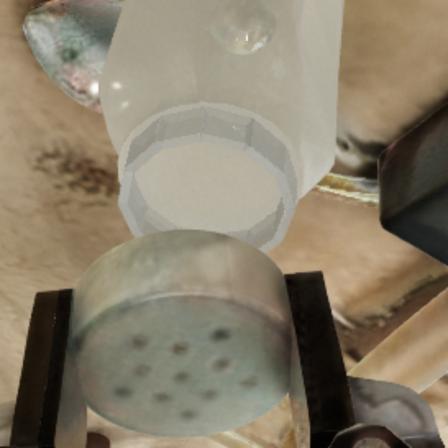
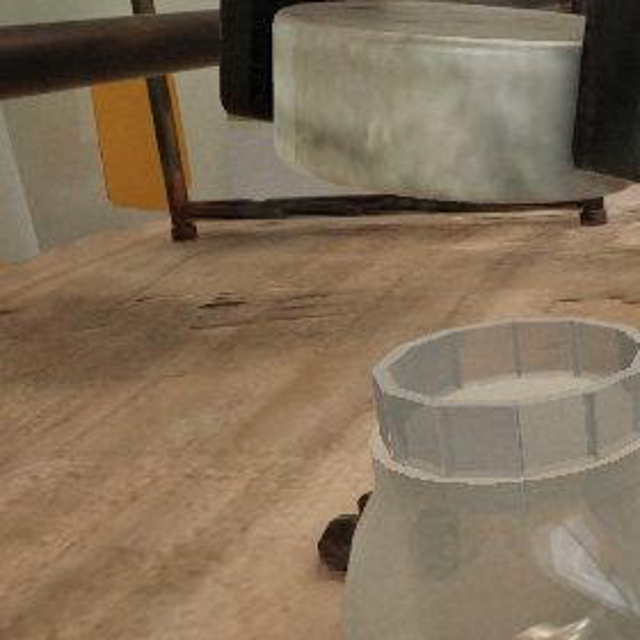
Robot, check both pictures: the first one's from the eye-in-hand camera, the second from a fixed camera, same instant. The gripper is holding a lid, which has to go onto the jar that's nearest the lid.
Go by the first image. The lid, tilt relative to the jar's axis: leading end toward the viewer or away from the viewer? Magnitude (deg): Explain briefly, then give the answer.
Leading end at (180, 309)
10 mm back along its center line: (182, 349)
If it were straight, that would be at (173, 350)
The difference has a component of 2.6 px toward the viewer
At about 3.49 px/mm, that's 2.6 / 3.49 = 0.7 mm
Its tail end leans asin(0.7 / 10) = 4° that way, so its leading end points away from the viewer
=> Away, 4 degrees
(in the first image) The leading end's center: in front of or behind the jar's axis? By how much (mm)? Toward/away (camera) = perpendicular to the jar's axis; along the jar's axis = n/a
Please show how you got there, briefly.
The first image: leading end at (180, 309), jar at (204, 206)
The second image: leading end at (460, 165), jar at (513, 356)
Let g be the gap along the axis, d the offset away from the first image's camera, and s the offset to the right in the first image
s ≈ -1.3 mm
In the first image it looks 19.4 mm out along the axis: 0.67 g + 0.74 d = 19.4
In the second image it looks 22.1 mm out along the axis: 0.95 g - 0.23 d - 0.2 s = 22.1
Solving: g = 24.1 mm, d = 4.4 mm
=> Behind, 4.4 mm
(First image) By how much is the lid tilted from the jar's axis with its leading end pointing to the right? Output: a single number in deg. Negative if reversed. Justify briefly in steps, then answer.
Leading end at (180, 309)
10 mm back along its center line: (182, 349)
If it were straight, that would be at (173, 350)
The difference has a component of 8.4 px to the right
At about 5.59 px/mm, that's 8.4 / 5.59 = 1.5 mm
Its tail end leans asin(1.5 / 10) = 9° that way, so its leading end points to the left
=> -9
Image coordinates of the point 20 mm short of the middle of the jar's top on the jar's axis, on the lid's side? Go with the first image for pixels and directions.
(192, 279)
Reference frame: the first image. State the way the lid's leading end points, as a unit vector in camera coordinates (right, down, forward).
[0.00, -0.74, 0.68]
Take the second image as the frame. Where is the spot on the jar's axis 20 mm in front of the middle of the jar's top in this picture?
(497, 193)
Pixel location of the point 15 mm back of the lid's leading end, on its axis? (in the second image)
(466, 25)
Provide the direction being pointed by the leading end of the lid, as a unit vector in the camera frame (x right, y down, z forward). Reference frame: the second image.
[-0.08, 0.91, 0.42]
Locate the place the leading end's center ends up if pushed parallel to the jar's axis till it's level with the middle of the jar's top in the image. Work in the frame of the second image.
(482, 365)
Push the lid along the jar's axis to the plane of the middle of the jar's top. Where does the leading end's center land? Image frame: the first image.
(195, 221)
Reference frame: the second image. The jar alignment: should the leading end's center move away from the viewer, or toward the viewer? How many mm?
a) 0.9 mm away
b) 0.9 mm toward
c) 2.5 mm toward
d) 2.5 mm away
d
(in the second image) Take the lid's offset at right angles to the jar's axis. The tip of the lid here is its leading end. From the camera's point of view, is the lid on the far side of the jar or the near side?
The near side
